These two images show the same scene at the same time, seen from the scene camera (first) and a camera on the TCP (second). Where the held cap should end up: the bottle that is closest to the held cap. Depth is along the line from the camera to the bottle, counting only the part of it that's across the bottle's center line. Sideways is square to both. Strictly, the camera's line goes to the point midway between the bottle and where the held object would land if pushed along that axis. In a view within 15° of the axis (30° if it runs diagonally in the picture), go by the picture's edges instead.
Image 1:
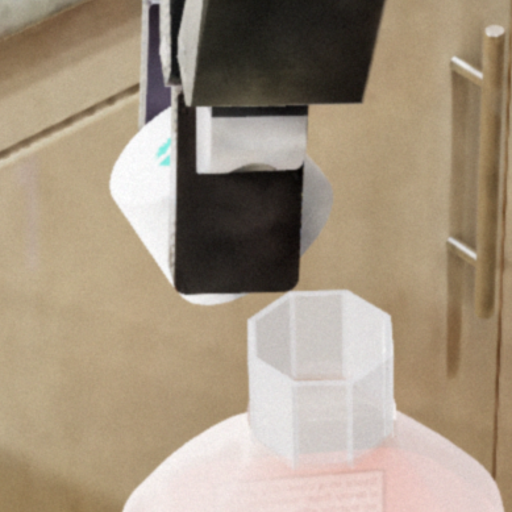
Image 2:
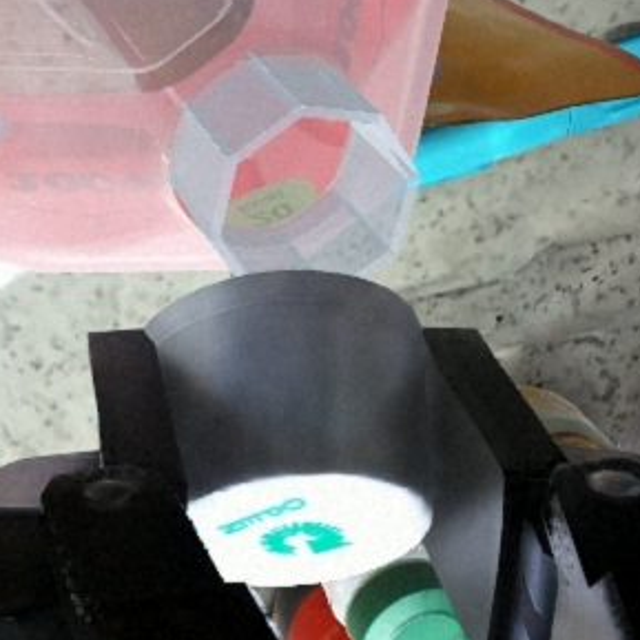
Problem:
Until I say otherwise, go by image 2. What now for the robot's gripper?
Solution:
Swing the held cap's rear end 25° right and 19° closer to the camera, pivoting on its leading end. Move the held cap 13.5 mm right and 1.6 mm closer to the camera. Then push it straight on.
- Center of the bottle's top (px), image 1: [319, 336]
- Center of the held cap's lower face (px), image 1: [254, 237]
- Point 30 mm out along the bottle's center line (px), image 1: [317, 202]
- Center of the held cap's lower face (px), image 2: [276, 348]
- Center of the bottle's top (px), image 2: [314, 208]
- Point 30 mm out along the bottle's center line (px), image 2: [412, 322]
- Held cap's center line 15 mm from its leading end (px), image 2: [288, 465]
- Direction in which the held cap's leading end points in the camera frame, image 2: [-0.04, -0.86, 0.51]
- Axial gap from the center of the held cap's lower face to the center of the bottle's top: 16.4 mm
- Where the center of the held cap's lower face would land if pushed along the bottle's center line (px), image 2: [233, 284]
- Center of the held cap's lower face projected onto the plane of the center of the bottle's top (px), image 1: [257, 309]
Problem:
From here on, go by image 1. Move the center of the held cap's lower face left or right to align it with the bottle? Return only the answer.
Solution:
Right
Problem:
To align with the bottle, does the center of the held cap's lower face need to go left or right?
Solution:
Right
